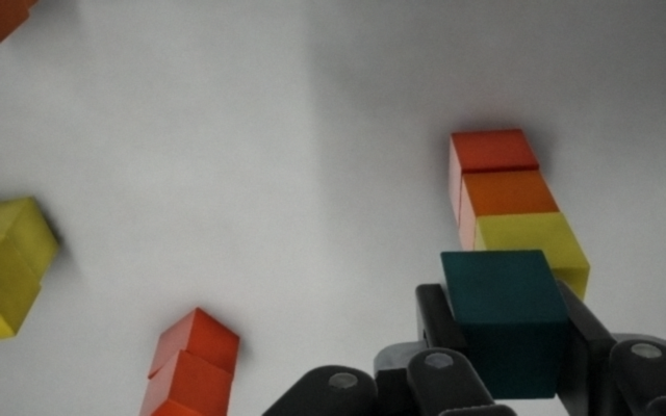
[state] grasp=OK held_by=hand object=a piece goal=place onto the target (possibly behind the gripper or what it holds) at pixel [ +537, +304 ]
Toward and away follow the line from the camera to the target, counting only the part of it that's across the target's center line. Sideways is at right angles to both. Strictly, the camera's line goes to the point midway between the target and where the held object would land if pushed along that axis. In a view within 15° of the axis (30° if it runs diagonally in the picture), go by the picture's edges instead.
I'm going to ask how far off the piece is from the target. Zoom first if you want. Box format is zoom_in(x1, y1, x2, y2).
zoom_in(256, 6, 666, 416)
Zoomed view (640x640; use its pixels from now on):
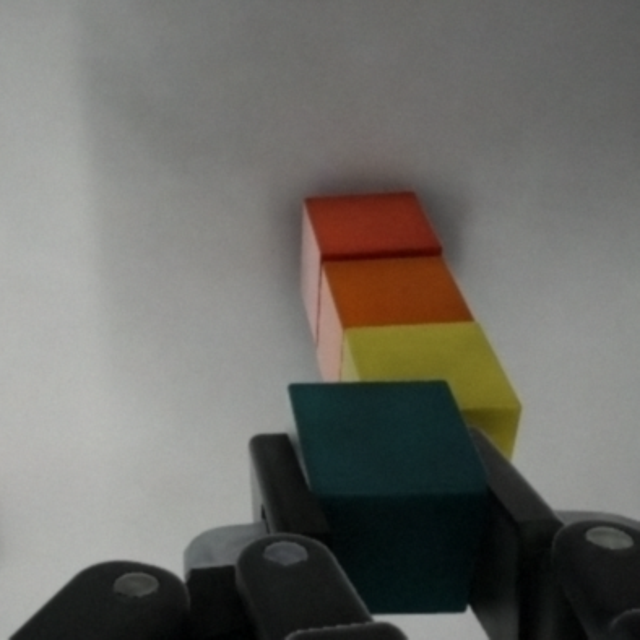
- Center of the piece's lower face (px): x=358, y=441
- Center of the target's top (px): x=438, y=465
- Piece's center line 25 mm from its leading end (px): x=392, y=555
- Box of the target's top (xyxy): [359, 405, 525, 521]
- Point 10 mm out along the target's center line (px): x=454, y=506
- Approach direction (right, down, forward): [0.00, -0.57, 0.82]
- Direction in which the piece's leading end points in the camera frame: [-0.01, -0.56, 0.83]
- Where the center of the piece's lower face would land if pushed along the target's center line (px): x=351, y=416
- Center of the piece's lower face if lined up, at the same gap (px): x=448, y=491
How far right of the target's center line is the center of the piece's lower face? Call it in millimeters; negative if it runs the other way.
-11
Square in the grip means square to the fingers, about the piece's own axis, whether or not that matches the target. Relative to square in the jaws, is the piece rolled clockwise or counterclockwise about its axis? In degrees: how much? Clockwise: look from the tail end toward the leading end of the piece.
Clockwise, 1°
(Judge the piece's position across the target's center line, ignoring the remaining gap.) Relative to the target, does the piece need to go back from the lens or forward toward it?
Back from the lens, 17 mm.
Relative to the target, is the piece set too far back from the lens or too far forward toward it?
Too far forward toward the lens, 17 mm.
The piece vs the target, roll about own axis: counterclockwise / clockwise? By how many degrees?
Clockwise, 2°
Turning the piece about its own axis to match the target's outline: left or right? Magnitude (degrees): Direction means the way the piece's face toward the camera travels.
Left, 2°
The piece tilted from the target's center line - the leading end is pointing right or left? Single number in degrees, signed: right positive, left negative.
0
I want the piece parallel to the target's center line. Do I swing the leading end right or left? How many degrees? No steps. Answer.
0°
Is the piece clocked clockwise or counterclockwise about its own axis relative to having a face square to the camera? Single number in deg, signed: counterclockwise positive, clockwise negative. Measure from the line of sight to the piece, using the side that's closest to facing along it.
-18
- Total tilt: 1°
